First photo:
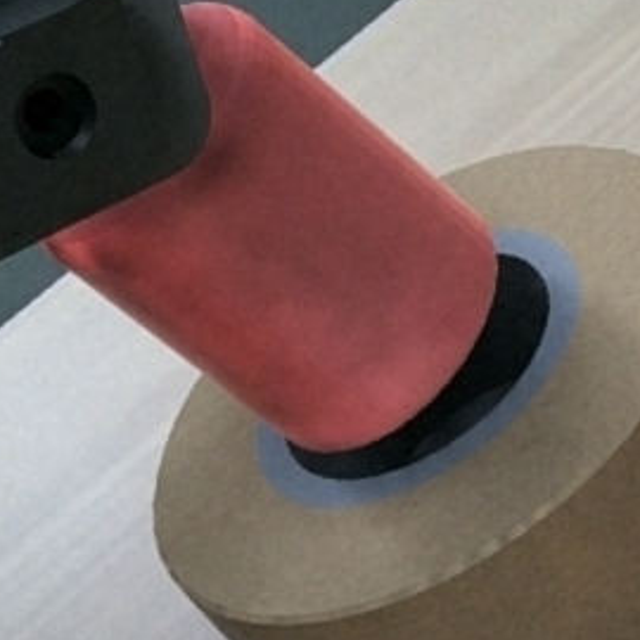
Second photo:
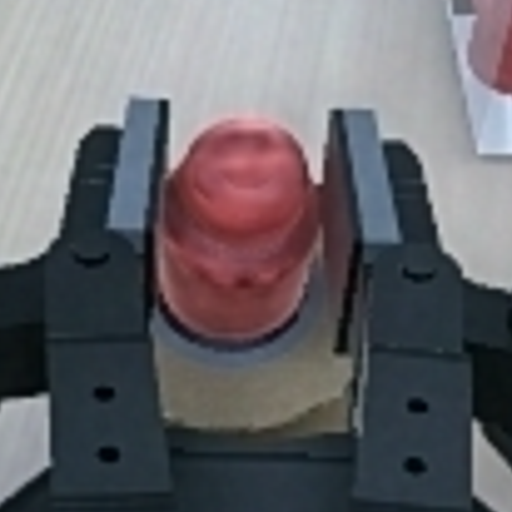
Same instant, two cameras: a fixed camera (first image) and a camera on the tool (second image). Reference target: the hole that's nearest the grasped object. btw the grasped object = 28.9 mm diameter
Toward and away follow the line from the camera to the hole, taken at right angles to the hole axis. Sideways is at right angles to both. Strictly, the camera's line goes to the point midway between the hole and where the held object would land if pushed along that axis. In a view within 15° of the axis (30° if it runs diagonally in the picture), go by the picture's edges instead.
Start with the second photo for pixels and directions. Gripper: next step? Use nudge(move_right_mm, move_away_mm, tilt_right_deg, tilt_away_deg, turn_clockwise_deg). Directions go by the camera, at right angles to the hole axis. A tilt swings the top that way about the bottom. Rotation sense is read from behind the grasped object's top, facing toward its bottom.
nudge(-0.4, 0.3, -1, 12, 0)
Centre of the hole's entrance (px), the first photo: (414,362)
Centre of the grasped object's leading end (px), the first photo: (385,327)
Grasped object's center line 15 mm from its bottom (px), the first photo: (283,244)
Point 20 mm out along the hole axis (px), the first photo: (306,220)
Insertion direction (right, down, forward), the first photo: [0.51, 0.68, 0.53]
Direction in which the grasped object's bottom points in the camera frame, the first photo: [0.63, 0.52, 0.58]
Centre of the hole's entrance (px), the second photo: (230,285)
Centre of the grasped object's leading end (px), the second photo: (232,272)
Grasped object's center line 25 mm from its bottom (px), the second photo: (238,227)
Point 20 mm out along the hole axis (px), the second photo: (233,231)
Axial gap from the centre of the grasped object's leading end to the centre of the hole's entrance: 5.5 mm
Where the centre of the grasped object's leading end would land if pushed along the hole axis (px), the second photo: (232,286)
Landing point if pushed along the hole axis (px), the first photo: (413,365)
